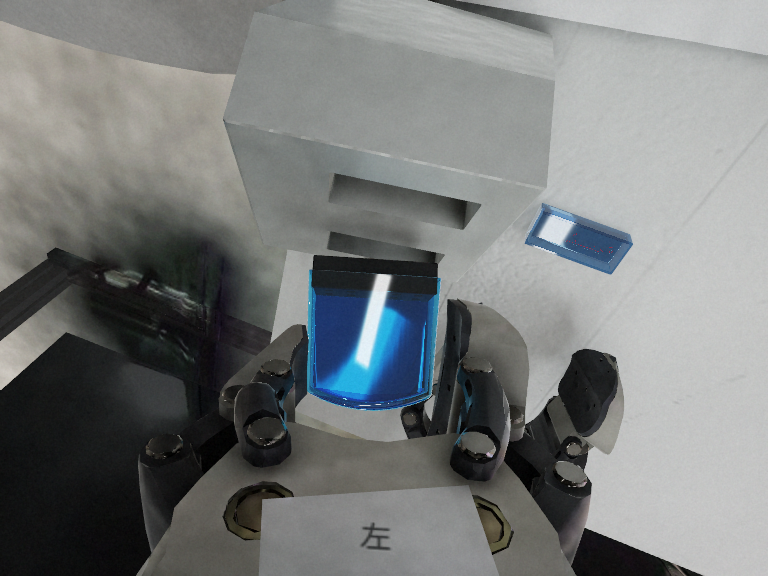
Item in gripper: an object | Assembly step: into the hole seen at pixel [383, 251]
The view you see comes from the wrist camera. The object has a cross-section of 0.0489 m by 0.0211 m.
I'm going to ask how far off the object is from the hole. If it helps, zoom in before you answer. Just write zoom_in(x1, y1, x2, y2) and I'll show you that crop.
zoom_in(220, 110, 550, 440)
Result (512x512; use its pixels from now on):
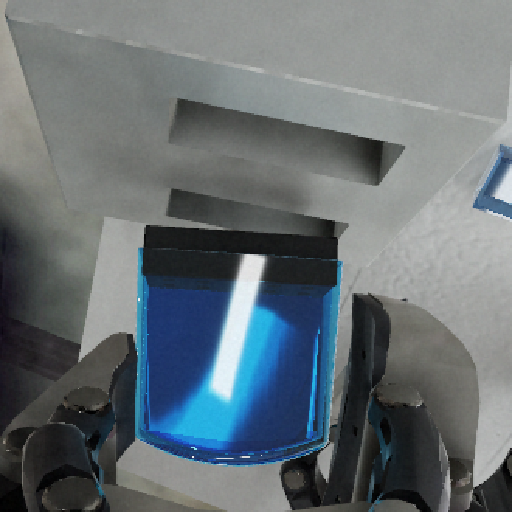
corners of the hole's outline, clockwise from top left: [166, 187], [349, 224], [331, 248], [165, 215]

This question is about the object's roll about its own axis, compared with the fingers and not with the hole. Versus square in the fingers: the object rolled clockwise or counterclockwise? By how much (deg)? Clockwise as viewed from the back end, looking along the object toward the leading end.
1.9° clockwise
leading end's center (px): [240, 237]

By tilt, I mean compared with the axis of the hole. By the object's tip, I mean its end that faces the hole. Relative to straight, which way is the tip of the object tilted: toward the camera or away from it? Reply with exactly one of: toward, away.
toward

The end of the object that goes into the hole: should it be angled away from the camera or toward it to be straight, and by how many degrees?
Away from the camera, 5.1°
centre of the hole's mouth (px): [253, 219]
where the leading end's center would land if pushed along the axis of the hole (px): [249, 189]
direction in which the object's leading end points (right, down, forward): [0.05, -0.98, 0.19]
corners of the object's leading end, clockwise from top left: [145, 222], [338, 235], [326, 251], [149, 239]

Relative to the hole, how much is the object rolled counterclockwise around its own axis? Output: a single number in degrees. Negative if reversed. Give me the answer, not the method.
2.1

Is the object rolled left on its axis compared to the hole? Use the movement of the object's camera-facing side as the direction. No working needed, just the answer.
yes

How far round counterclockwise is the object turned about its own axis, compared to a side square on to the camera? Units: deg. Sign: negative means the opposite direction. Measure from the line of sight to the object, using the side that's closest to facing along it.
-2.7

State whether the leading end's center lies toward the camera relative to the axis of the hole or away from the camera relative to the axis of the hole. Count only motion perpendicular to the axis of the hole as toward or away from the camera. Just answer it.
toward

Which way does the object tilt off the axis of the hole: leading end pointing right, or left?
left

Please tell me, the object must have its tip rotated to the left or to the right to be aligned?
To the right.
